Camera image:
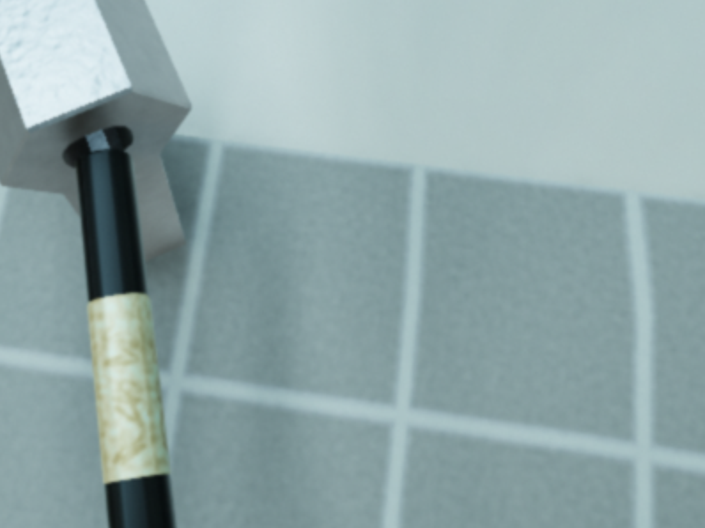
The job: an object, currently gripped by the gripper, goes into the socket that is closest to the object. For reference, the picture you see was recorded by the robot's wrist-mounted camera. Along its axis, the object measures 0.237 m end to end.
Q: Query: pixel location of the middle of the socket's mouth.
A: [98, 147]
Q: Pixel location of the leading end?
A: [104, 157]
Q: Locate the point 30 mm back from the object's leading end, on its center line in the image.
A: [128, 394]
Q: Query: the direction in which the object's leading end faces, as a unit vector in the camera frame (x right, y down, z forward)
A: [-0.15, -0.91, 0.39]
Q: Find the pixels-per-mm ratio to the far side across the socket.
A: 3.1
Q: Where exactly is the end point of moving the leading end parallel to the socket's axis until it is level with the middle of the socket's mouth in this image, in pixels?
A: [96, 138]
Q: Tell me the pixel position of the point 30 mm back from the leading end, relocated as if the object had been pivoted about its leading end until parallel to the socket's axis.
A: [190, 375]
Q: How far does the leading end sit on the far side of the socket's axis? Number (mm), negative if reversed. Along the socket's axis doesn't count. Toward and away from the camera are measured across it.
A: -2.8
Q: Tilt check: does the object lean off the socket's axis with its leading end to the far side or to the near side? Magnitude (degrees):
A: near side, 2°
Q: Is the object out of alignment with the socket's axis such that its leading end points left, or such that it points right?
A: right
